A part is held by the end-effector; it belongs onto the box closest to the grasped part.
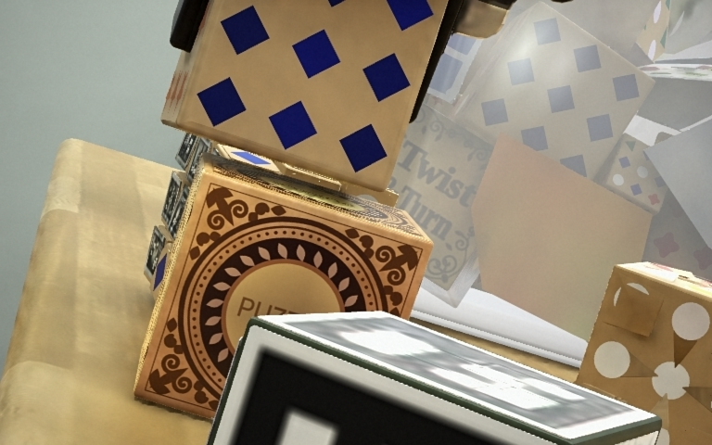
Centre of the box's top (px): (312, 192)
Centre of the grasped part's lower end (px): (267, 158)
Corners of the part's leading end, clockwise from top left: (157, 123), (173, 127), (386, 195), (349, 185)
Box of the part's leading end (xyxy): [157, 123, 386, 195]
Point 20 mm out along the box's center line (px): (336, 116)
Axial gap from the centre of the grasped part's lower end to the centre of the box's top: 3.4 mm
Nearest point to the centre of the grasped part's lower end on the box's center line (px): (316, 179)
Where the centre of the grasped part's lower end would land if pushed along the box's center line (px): (263, 170)

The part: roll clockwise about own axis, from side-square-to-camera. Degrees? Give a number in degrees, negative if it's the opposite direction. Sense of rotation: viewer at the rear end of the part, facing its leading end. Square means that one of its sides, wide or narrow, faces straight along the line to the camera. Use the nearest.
-8

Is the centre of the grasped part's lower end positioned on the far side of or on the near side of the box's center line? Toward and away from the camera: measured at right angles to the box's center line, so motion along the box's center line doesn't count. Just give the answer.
Far side

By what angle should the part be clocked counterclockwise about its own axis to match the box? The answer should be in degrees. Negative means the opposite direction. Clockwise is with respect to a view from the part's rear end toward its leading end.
-4

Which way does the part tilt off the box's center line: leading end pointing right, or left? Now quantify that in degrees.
0°

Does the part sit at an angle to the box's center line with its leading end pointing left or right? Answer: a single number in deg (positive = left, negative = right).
0

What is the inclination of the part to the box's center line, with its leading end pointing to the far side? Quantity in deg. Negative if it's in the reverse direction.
-5

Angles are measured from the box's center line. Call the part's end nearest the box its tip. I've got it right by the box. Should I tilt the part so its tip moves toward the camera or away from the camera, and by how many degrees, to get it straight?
Tip away from the camera, 5°
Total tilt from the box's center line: 5°
